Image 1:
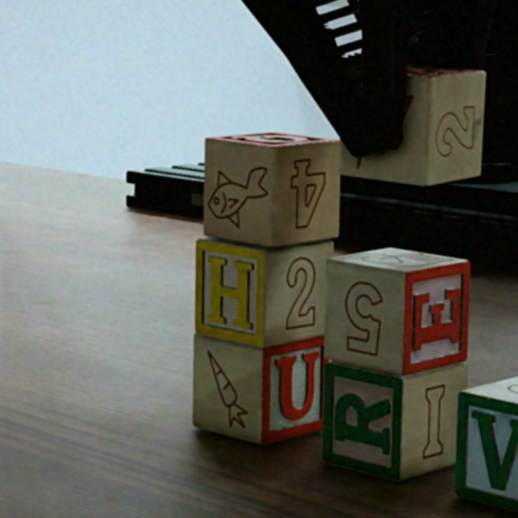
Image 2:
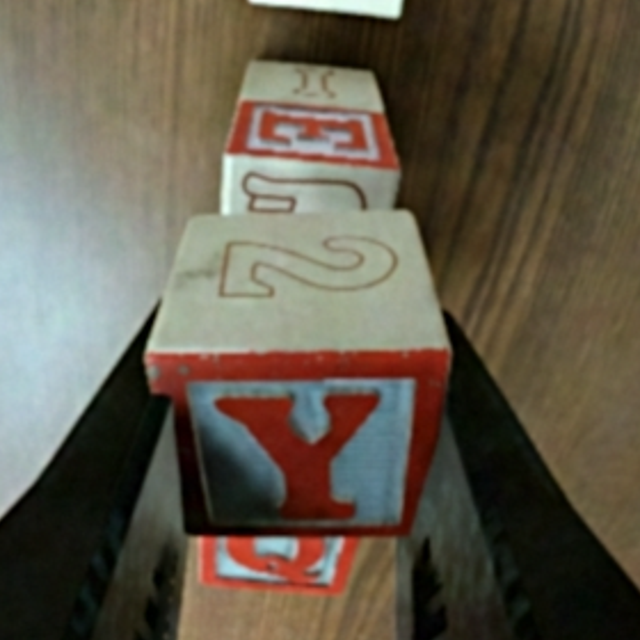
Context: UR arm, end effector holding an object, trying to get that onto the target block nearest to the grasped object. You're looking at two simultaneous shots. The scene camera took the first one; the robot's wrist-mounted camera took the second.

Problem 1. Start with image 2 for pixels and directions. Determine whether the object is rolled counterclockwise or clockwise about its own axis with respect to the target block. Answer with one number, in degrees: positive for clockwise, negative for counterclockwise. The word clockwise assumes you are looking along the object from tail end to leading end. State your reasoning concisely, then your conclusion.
Across its leading end, its midline runs from (198, 306) to (408, 303)
Matched to the target block, that would run from (198, 295) to (407, 314)
So it's rolled about 7° counterclockwise
Final answer: -7
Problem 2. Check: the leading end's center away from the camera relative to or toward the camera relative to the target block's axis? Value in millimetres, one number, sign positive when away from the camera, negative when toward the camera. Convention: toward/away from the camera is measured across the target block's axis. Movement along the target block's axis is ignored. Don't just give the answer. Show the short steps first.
Image 2: leading end at (303, 304), target block at (304, 240)
Image 1: leading end at (409, 175), target block at (398, 258)
Let g be the gap along the axis, d the offset away from image 2's camera, and s the offset to the right in image 2
s ≈ 0.0 mm
In image 2 it looks 9.2 mm out along the axis: 0.5 g + 0.87 d = 9.2
In image 1 it looks 23.5 mm out along the axis: 0.99 g + 0.1 d - 0.14 s = 23.5
Solving: g = 24.1 mm, d = -3.3 mm
Final answer: -3.3
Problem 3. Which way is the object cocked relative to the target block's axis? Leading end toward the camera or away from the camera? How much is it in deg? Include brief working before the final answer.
Leading end at (303, 304)
20 mm back along its center line: (301, 398)
If it were straight, that would be at (301, 401)
The difference has a component of 2.7 px toward the camera
At about 6.12 px/mm, that's 2.7 / 6.12 = 0.4 mm
Its tail end leans asin(0.4 / 20) = 1° that way, so its leading end points away from the camera
Final answer: Away, 1°
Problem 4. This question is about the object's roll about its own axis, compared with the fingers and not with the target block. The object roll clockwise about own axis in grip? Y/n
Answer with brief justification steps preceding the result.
Across its leading end, its midline runs from (198, 306) to (408, 303)
Square in the fingers, that would run from (198, 298) to (407, 310)
So it's rolled about 5° counterclockwise
Final answer: No
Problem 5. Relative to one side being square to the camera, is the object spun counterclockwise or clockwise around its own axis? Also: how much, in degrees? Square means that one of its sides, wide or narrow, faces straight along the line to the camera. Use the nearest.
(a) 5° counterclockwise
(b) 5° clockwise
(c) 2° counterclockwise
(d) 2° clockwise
c
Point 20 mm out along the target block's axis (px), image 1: (400, 189)
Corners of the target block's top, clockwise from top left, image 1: (324, 257), (390, 246), (472, 259), (406, 271)
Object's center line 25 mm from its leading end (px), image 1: (413, 87)
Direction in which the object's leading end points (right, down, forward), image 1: [-0.03, 0.98, 0.18]
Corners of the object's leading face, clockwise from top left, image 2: (186, 213), (414, 208), (402, 383), (209, 385)
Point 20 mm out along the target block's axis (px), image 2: (303, 306)
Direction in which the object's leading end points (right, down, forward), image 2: [0.04, -0.55, 0.84]
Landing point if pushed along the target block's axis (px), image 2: (304, 224)
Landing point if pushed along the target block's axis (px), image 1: (407, 260)
